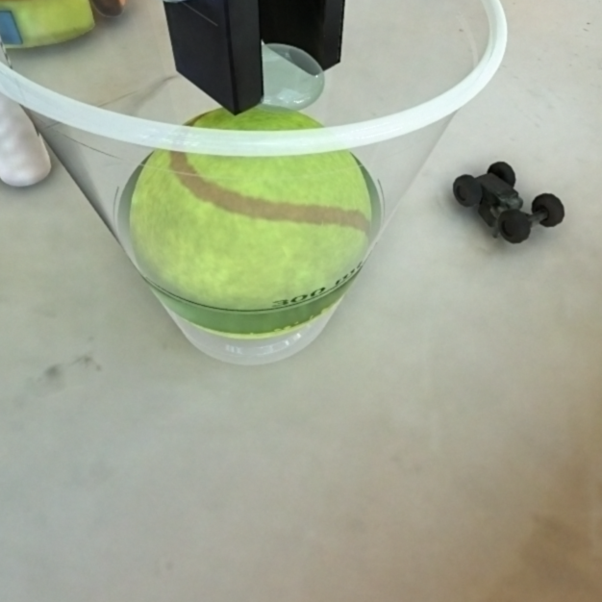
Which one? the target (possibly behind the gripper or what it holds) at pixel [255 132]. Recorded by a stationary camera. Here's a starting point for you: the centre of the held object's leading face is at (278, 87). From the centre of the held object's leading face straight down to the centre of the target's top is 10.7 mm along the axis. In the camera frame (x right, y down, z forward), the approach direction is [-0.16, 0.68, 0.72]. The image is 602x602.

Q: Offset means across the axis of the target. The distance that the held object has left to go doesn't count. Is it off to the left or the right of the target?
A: right

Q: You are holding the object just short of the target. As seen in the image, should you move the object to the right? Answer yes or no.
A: No

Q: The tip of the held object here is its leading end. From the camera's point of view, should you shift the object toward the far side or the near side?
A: The near side

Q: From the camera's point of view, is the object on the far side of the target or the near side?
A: The far side

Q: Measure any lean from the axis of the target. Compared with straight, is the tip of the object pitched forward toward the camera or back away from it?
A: The tip is pitched back away from the camera.

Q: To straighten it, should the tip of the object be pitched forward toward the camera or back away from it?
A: The tip should be pitched forward toward the camera.
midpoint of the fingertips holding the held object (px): (260, 70)
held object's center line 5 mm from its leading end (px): (278, 70)
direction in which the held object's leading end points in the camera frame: [-0.17, 0.64, 0.75]
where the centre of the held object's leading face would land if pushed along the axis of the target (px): (277, 123)
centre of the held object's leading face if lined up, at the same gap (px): (255, 96)
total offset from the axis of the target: 6.1 mm
